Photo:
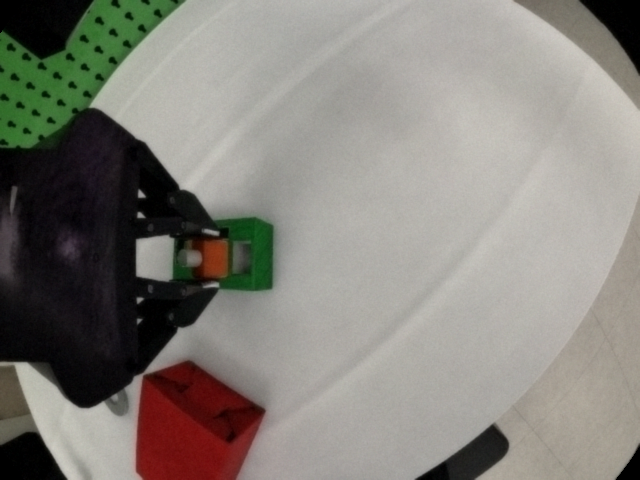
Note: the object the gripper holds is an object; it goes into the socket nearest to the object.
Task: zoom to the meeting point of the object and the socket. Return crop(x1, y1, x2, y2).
crop(170, 210, 270, 310)
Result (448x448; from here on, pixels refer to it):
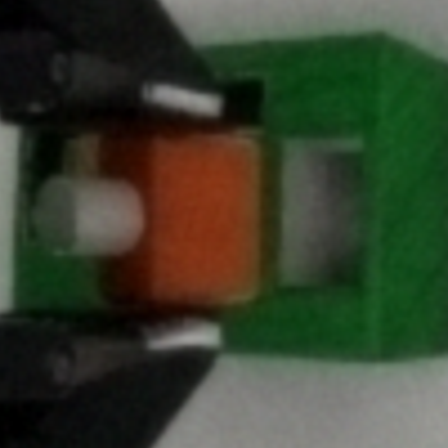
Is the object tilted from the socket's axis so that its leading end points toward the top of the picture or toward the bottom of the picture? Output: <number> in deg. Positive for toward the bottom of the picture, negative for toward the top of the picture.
-4
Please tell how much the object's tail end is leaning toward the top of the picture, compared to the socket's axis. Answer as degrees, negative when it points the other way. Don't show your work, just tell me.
-4
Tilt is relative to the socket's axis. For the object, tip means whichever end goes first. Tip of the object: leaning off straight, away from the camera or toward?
Toward
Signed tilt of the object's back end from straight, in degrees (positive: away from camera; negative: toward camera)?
+6°
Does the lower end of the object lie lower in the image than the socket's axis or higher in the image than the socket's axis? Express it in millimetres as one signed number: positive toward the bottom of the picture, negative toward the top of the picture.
+3
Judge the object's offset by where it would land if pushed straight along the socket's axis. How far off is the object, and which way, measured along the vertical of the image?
3 mm toward the bottom
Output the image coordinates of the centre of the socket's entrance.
(318, 213)
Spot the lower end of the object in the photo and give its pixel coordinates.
(233, 219)
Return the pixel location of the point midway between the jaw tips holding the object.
(143, 218)
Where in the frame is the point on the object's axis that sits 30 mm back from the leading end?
(88, 216)
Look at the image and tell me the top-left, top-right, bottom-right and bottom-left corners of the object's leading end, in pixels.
(203, 145), (266, 143), (265, 296), (202, 293)
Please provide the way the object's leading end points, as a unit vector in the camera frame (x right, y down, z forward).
[0.34, 0.07, 0.94]
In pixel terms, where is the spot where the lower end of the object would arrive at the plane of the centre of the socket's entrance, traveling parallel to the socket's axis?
(318, 230)
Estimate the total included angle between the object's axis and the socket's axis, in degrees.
7°
